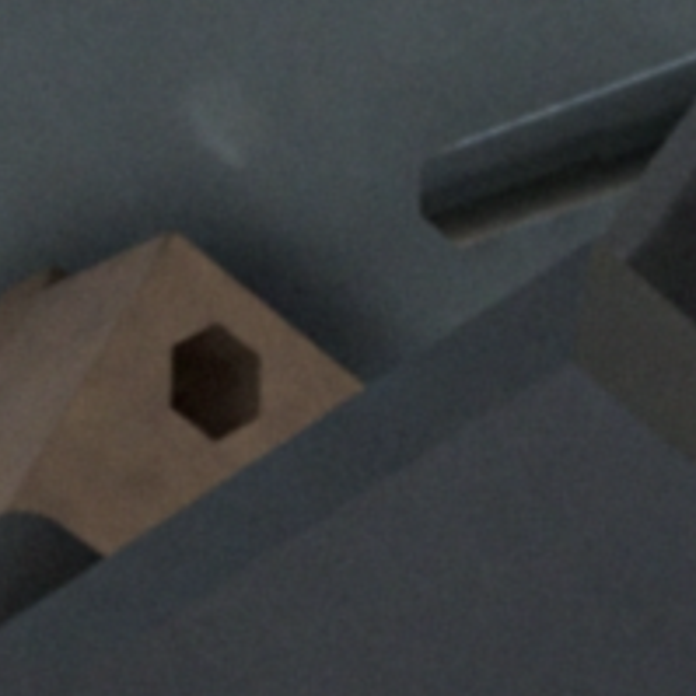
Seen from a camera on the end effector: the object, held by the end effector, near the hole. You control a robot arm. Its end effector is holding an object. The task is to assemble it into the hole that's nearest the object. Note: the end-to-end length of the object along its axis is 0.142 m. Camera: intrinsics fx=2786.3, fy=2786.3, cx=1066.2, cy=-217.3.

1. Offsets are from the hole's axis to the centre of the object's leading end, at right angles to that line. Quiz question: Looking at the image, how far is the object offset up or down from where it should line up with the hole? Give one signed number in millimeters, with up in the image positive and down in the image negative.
+7 mm
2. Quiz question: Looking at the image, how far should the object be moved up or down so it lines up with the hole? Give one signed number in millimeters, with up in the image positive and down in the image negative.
-7 mm
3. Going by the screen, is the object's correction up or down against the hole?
The correction is down on the screen.
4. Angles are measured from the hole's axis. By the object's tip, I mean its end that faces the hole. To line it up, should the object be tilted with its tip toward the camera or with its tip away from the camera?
Tilt it 4° with its tip toward the camera.
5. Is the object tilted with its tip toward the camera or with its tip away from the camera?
It's tilted 4° with its tip away from the camera.
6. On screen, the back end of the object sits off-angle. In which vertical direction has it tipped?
Down
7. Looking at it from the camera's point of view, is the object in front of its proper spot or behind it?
front
